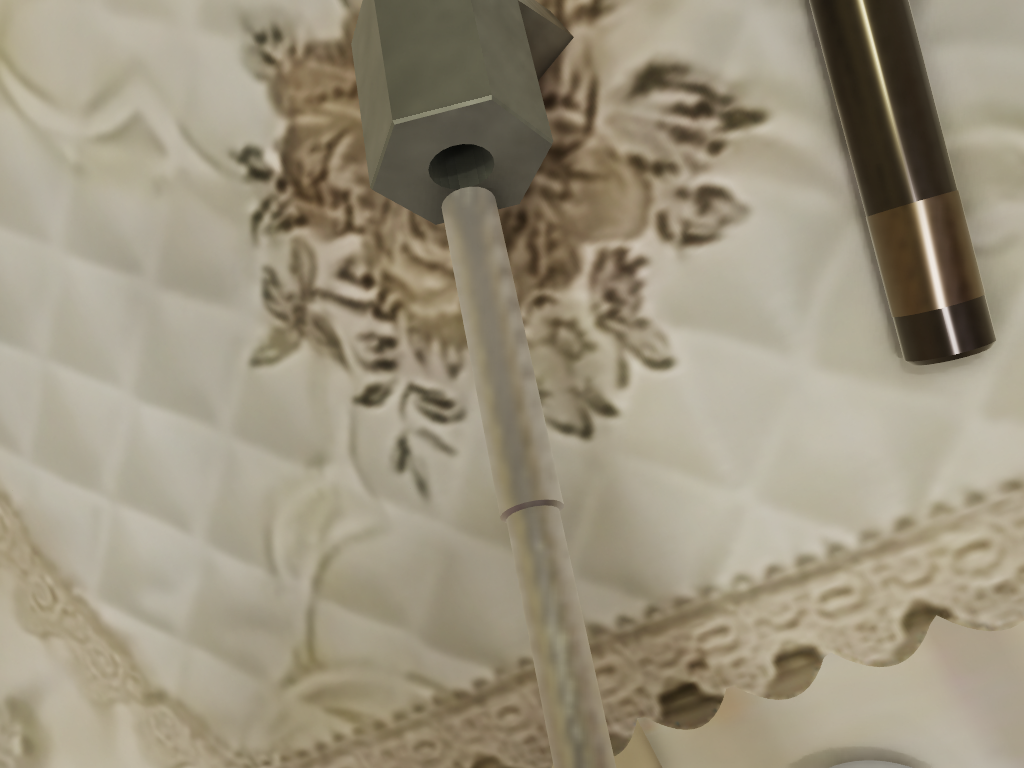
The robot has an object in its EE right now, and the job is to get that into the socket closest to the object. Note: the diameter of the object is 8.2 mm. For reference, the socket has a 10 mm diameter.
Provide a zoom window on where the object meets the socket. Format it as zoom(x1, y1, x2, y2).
zoom(330, 130, 640, 440)
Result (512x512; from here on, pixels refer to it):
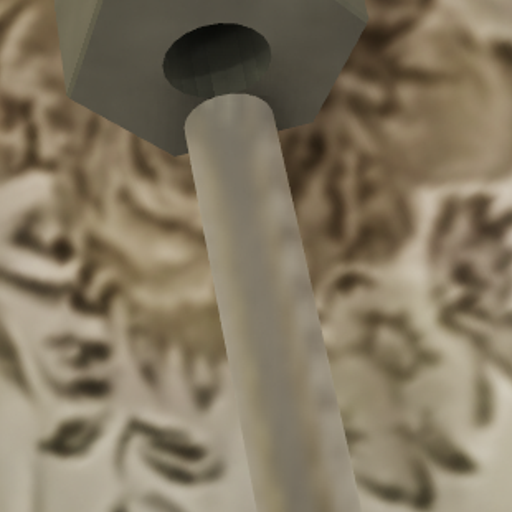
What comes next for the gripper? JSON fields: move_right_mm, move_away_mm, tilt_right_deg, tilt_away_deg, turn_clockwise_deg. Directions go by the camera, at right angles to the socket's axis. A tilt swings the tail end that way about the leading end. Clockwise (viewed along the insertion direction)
{"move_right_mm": 0.0, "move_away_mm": -1.8, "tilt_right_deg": -1, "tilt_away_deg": 0, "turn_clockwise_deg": 0}
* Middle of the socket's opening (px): [217, 61]
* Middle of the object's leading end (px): [229, 123]
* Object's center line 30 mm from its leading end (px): [288, 409]
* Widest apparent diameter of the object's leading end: 90 px
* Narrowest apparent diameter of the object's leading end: 56 px
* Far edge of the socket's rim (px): [224, 96]
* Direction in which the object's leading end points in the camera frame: [-0.18, -0.87, 0.45]
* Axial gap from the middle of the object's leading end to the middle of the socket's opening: 5.8 mm
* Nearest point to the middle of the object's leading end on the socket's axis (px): [226, 111]
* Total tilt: 0.7 degrees
